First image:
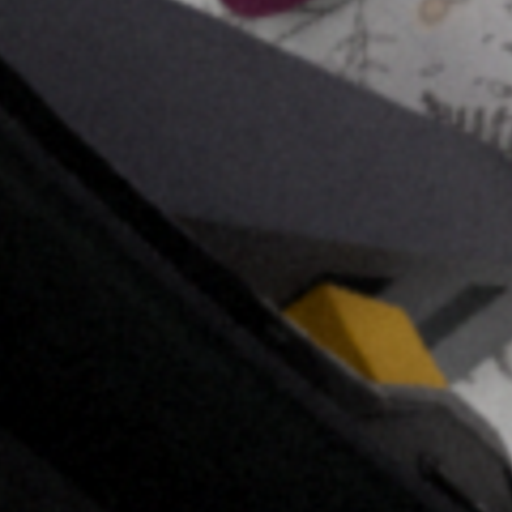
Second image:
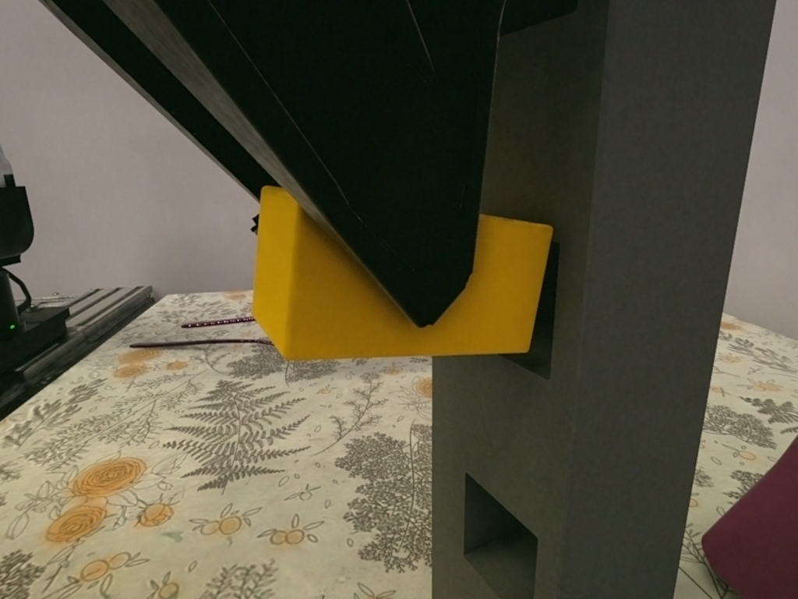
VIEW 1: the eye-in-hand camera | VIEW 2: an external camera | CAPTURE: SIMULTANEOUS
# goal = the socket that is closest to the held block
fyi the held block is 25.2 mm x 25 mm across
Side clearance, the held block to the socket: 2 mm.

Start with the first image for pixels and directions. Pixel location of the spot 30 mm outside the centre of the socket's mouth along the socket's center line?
(396, 484)
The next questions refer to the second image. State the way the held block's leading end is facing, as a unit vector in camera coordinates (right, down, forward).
[0.88, 0.02, 0.48]
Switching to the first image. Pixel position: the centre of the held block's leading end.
(302, 339)
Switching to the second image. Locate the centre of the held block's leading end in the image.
(502, 278)
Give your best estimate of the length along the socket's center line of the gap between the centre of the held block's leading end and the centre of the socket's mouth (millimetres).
4 mm
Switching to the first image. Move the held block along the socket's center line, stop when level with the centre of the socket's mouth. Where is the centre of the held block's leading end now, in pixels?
(289, 320)
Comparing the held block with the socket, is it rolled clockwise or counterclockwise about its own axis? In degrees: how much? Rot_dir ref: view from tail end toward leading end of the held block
0 degrees
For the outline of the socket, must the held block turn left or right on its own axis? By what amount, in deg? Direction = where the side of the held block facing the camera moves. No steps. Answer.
0 degrees
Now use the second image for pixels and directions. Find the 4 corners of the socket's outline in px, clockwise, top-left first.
(471, 225), (560, 242), (549, 381), (468, 338)
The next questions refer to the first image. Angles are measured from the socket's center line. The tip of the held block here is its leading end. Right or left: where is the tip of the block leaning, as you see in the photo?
right
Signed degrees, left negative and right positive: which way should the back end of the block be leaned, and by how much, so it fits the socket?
+4°
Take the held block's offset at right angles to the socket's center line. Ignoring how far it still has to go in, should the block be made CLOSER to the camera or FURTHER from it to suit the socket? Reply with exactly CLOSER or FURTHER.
FURTHER
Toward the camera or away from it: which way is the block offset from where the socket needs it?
Toward
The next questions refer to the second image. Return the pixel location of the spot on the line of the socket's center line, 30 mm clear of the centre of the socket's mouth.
(389, 319)
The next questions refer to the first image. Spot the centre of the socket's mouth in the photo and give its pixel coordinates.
(294, 328)
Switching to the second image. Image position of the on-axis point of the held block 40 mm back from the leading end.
(325, 268)
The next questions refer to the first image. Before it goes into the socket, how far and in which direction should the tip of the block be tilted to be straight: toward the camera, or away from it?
9° toward the camera
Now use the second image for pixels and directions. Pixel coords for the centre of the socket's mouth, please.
(507, 297)
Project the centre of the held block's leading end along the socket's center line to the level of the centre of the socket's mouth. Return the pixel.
(515, 275)
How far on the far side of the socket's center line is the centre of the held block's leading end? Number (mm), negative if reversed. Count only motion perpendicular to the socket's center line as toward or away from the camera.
-4
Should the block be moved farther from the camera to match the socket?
Yes
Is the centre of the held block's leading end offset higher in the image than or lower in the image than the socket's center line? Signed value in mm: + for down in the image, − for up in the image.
-4
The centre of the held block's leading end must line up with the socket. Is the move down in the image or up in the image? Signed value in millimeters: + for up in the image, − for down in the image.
-4
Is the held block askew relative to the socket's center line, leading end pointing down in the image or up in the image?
down
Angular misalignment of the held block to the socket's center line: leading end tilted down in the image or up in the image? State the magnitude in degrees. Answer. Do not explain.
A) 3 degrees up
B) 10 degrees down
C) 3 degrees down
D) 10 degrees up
B
